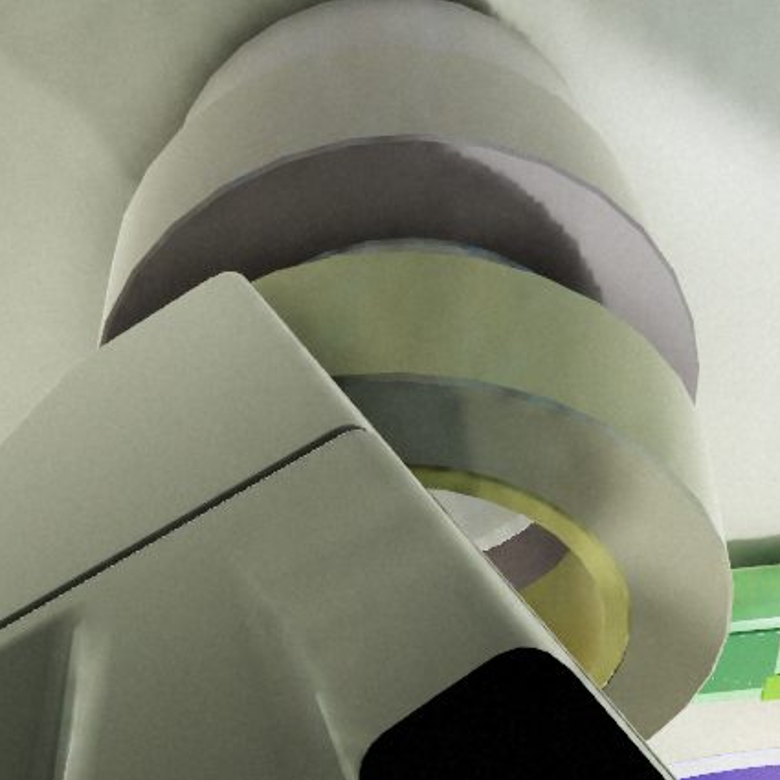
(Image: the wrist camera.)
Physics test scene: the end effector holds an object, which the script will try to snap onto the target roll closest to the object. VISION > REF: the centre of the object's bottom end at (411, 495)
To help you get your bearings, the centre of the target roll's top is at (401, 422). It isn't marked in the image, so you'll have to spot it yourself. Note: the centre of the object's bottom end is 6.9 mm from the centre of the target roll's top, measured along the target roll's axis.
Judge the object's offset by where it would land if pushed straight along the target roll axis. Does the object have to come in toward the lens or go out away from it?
in

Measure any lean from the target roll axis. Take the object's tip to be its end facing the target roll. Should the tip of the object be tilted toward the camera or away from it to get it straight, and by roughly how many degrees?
Away from the camera, 4.3°

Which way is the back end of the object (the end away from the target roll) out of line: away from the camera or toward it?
Away from the camera

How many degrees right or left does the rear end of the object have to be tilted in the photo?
7.8° right.

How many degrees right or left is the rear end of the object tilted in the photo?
7.8° left.

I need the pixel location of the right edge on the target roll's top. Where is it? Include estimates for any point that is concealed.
(701, 380)

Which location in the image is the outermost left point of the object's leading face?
(123, 509)

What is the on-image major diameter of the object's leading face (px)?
594 px

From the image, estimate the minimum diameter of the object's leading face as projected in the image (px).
425 px

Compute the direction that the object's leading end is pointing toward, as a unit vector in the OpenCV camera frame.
[0.02, -0.70, 0.72]

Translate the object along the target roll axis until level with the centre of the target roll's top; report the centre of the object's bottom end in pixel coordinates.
(402, 431)

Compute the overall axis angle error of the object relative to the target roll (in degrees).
8.9°
